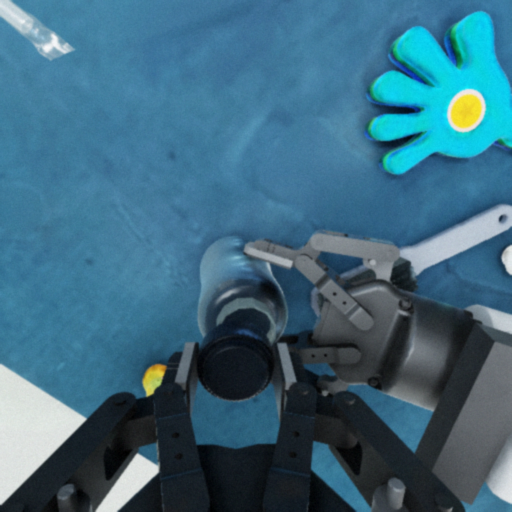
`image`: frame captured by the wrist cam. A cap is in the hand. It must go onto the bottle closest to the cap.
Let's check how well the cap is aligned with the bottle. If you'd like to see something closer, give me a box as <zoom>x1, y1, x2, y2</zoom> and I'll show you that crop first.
<zoom>180, 250, 320, 390</zoom>
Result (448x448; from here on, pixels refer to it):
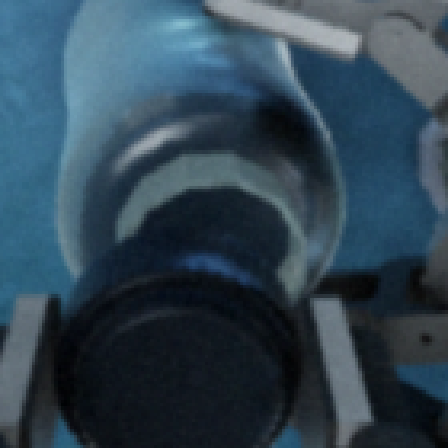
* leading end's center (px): x=178, y=330
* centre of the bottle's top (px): x=212, y=267
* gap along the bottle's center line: 10 mm
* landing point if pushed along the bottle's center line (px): x=175, y=301
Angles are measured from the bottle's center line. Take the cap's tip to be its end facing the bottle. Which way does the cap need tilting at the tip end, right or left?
Left
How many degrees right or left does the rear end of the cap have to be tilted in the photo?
4° right.
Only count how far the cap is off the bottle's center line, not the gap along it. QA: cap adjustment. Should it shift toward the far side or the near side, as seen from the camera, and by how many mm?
Near side, 6 mm
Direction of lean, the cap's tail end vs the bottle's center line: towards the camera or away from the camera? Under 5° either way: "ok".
ok
